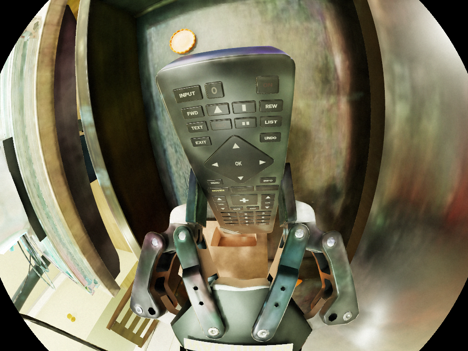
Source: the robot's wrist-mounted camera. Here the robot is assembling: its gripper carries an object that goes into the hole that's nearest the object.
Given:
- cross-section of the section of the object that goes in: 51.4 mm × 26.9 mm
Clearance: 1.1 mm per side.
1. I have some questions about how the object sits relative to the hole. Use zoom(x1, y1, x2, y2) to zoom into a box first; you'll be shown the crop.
zoom(100, 0, 390, 290)
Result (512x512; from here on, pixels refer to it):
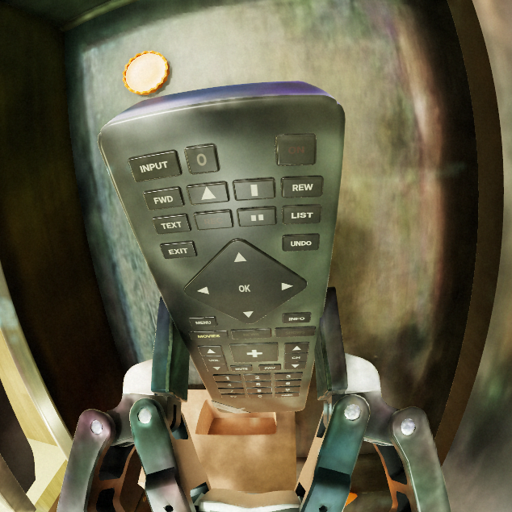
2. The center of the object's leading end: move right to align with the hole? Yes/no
No
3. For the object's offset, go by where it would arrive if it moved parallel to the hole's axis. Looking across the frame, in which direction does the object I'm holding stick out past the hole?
To the right.
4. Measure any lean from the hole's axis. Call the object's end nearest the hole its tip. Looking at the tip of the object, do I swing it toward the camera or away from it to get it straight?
Toward
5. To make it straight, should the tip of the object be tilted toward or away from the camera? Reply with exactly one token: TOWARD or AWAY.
TOWARD
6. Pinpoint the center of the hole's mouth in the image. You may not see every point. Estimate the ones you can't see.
[236, 416]
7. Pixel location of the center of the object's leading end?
[260, 393]
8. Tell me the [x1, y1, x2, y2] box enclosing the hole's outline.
[196, 398, 276, 435]
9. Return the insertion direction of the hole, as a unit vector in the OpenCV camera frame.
[0.15, 0.76, 0.63]
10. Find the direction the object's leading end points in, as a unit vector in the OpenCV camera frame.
[0.12, 0.61, 0.78]
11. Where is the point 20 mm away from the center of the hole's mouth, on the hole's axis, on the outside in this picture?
[231, 400]
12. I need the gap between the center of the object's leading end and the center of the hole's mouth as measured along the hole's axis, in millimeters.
23.8
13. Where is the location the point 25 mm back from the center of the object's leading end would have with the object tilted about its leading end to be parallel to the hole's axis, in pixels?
[256, 367]
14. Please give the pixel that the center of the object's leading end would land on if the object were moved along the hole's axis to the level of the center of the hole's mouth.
[264, 412]
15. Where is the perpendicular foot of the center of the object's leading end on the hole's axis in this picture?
[230, 396]
